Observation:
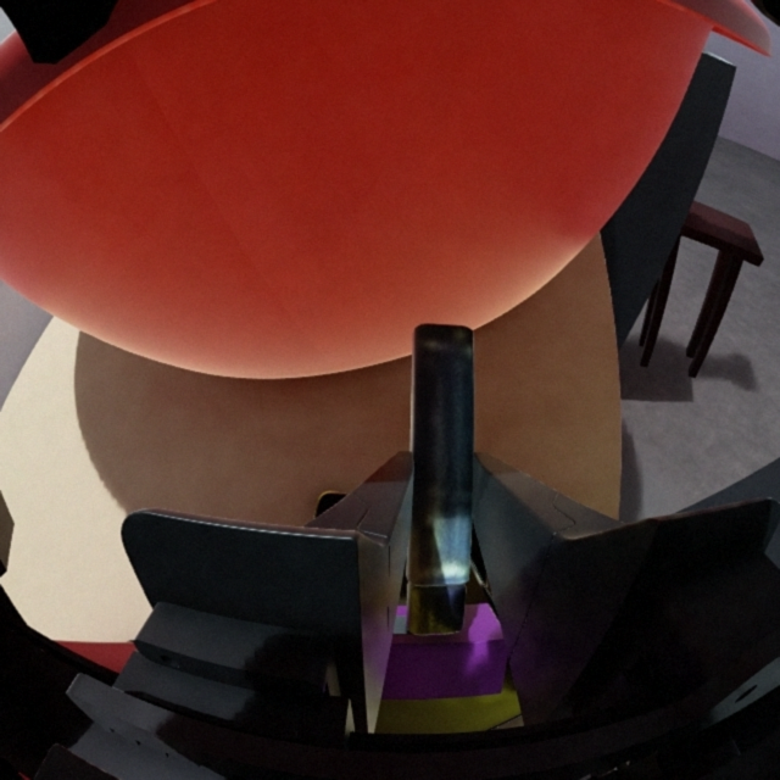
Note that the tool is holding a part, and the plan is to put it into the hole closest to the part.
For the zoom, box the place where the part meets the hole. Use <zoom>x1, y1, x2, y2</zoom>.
<zoom>240, 380, 580, 720</zoom>
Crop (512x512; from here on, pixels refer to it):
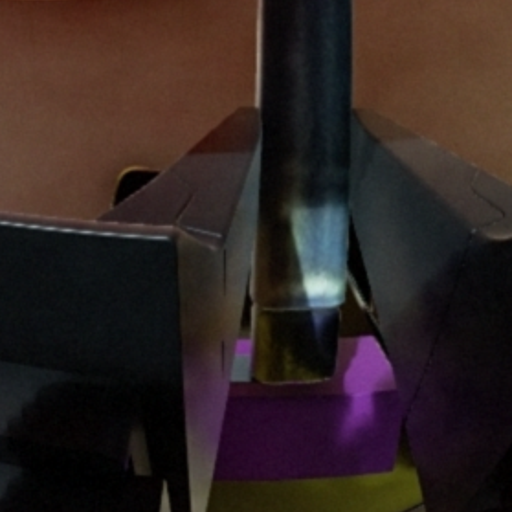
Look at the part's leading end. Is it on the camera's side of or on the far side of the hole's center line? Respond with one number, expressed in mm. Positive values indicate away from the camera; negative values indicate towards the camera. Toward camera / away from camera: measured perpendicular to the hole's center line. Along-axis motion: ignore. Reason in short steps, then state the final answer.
Leading end at (292, 374), hole at (258, 368)
Gap along the axis ≈ 4.1 mm
Pushed straight in, it lands at (291, 391)
Its miss has a component of 22.3 px towards the camera
Scale that way ≈ 2.24 px/mm
Offset = 22.3 / 2.24 = 10.0 mm
Answer: -10.0
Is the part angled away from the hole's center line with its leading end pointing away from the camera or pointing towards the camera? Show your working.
If it were straight, the part would be seen about 61° from end-on
It's seen about 64° from end-on
Its rear end leans 64 - 61 = 3° away from the camera, so its leading end points towards the camera
Answer: towards
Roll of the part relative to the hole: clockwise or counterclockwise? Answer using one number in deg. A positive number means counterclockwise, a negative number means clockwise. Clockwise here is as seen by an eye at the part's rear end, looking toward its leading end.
4
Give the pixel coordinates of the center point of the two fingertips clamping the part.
(294, 133)
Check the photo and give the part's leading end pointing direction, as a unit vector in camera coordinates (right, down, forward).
[-0.03, 0.99, -0.16]
